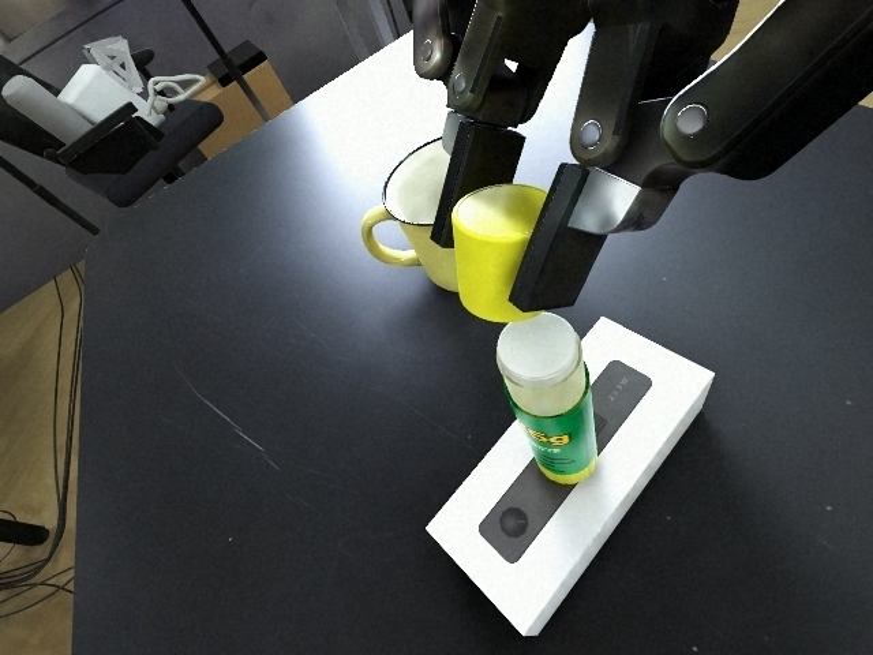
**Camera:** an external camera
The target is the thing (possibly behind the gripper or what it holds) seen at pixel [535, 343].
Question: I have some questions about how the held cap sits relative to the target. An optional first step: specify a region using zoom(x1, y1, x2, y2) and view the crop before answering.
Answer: zoom(440, 170, 700, 430)
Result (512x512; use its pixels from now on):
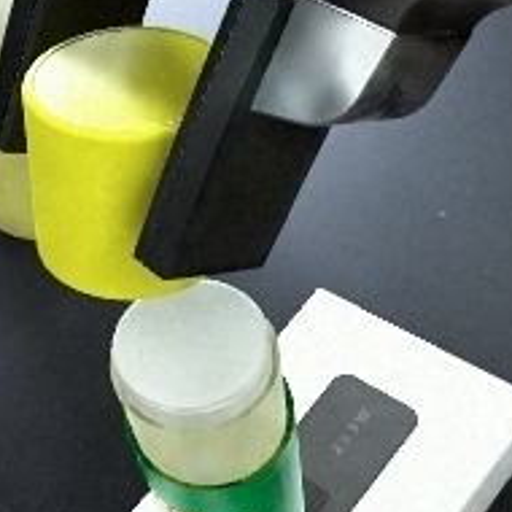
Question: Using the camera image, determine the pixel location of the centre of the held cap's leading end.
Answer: [130, 235]
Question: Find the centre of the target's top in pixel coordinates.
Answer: [188, 341]
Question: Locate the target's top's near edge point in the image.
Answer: [209, 410]
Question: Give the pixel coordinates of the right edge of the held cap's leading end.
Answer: [224, 223]
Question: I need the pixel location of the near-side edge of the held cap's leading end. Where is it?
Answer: [152, 299]
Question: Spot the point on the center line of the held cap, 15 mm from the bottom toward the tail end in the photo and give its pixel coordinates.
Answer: [129, 158]
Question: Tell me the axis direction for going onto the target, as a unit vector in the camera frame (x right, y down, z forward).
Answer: [0.31, 0.53, 0.78]
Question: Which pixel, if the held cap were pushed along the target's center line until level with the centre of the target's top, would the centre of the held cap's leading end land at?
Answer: [140, 267]
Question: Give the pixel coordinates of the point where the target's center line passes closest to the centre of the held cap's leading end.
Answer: [179, 311]
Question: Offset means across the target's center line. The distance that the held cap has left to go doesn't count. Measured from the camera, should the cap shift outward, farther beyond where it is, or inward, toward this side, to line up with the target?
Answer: Inward
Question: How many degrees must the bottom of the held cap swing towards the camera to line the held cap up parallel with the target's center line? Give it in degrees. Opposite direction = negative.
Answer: -10
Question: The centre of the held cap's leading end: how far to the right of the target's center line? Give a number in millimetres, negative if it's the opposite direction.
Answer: -3.9
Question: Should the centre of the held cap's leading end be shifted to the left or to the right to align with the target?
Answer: Right
